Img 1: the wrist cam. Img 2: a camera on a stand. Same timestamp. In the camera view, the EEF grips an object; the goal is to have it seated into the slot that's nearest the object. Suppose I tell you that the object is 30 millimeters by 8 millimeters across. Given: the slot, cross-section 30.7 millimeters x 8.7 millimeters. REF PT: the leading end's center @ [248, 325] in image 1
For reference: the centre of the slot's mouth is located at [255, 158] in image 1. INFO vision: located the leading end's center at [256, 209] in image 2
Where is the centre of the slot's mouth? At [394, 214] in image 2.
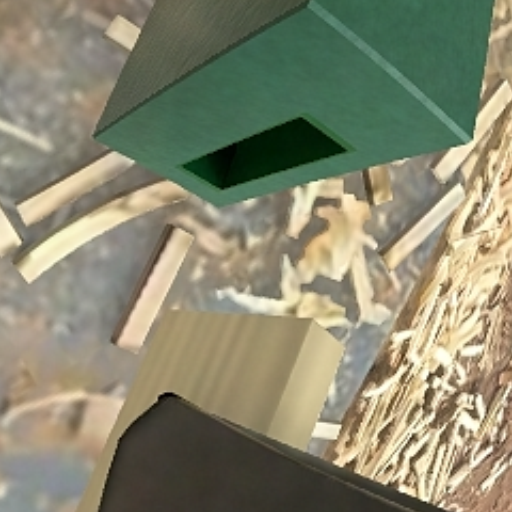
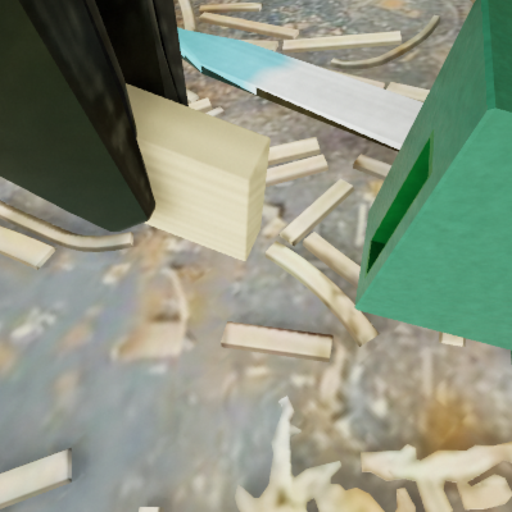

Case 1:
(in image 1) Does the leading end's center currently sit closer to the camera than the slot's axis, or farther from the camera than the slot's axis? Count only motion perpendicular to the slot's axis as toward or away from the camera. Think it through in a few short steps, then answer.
Image 1: leading end at [248, 325], slot at [255, 158]
Image 2: leading end at [256, 209], slot at [394, 214]
Let g be the gap along the axis, d the offset away from image 1's camera, and s the offset to the right in image 1
s ≈ 6.5 mm
In image 1 it looks 22.3 mm out along the axis: 0.89 g + 0.45 d - 0.02 s = 22.3
In image 2 it looks 5.2 mm across the axis (down is positive): 0.94 d + 0.33 s = 5.2
Solving: g = 23.6 mm, d = 3.3 mm
Answer: Farther
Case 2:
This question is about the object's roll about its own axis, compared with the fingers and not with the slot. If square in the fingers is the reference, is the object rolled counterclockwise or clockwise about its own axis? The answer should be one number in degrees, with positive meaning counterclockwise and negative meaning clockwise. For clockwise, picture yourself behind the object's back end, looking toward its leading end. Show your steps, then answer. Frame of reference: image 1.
Across its leading end, its midline runs from [229, 311] to [265, 338]
Square in the fingers, that would run from [227, 311] to [268, 338]
So it's rolled about 7° clockwise
Answer: -7
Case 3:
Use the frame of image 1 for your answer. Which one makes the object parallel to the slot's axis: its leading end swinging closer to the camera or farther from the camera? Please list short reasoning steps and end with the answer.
If it were straight, the object would be seen about 78° from end-on
It's seen about 73° from end-on
Its back end leans 78 - 73 = 5° closer to the camera, so its leading end points farther from the camera
Answer: Closer
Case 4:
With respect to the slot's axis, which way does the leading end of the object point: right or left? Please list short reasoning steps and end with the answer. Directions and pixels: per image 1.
Leading end at [248, 325]
10 mm back along its center line: [220, 390]
If it were straight, that would be at [226, 393]
The difference has a component of 6.6 px left
At about 7.27 px/mm, that's 6.6 / 7.27 = 0.9 mm
Its back end leans asin(0.9 / 10) = 5° that way, so its leading end points right
Answer: Right
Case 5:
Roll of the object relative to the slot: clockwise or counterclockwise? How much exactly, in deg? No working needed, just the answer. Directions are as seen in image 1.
Clockwise, 8 degrees
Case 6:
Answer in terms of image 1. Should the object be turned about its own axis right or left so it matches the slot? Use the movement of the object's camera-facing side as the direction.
Left
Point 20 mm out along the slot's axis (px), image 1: [213, 282]
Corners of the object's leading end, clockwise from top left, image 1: [165, 308], [312, 316], [347, 346], [200, 332]
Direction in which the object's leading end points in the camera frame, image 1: [0.39, -0.89, 0.24]
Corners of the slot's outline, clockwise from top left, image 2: [430, 136], [428, 177], [366, 274], [371, 239]
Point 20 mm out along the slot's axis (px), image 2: [285, 185]
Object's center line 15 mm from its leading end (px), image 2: [172, 177]
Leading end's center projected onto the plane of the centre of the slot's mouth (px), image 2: [392, 246]
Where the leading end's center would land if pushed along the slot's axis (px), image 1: [294, 181]
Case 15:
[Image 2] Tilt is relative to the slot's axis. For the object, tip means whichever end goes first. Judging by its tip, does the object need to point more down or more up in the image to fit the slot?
up
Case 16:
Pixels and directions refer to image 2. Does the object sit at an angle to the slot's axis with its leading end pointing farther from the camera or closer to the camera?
Closer
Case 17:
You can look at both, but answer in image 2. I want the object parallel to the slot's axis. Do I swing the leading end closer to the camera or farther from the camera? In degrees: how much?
Farther, 3 degrees
